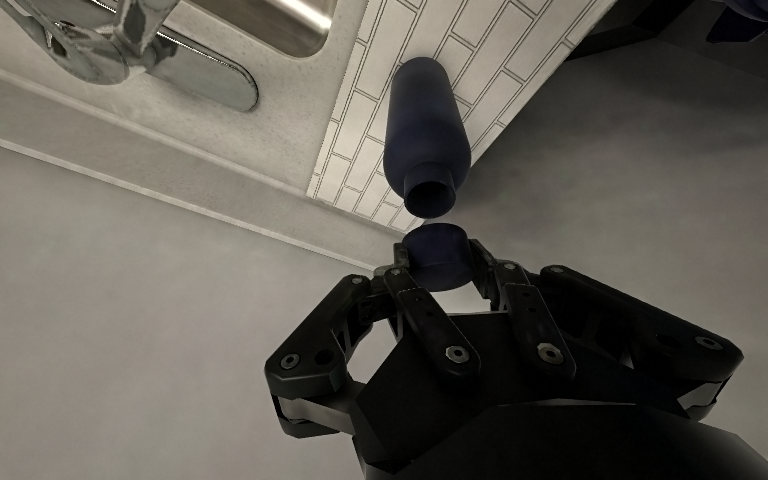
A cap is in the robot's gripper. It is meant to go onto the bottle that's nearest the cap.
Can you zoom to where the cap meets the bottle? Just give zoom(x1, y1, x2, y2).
zoom(380, 120, 540, 280)
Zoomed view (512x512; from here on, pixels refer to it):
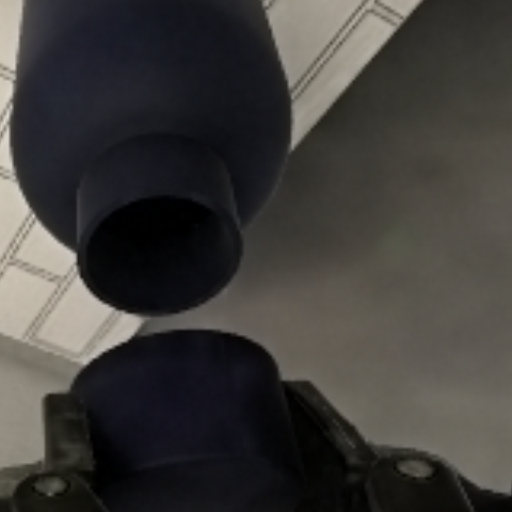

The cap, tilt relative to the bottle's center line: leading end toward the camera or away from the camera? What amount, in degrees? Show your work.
If it were straight, the cap would be seen about 49° from end-on
It's seen about 59° from end-on
Its tail end leans 59 - 49 = 10° away from the camera, so its leading end points toward the camera
Final answer: 10° toward

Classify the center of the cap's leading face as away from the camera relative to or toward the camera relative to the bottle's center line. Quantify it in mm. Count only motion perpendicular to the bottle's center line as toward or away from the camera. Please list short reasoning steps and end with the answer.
Leading end at [171, 387], bottle at [158, 256]
Gap along the axis ≈ 31.7 mm
Pushed straight on, it lands at [161, 284]
Its miss has a component of 27.6 px away from the camera
Scale that way ≈ 3.36 px/mm
Offset = 27.6 / 3.36 = 8.2 mm
Final answer: 8.2 mm away

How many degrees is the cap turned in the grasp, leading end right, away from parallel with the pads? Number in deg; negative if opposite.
0

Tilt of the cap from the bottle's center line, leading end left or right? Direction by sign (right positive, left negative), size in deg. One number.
-3

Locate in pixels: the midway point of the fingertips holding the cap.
[173, 426]

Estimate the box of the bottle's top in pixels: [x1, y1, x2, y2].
[76, 188, 241, 316]

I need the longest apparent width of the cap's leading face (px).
212

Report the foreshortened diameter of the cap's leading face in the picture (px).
108

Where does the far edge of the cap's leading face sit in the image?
[174, 436]

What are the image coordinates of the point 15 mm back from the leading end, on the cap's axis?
[181, 452]

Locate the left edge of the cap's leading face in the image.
[68, 402]

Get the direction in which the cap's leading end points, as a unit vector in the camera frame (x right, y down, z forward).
[-0.04, -0.84, 0.54]
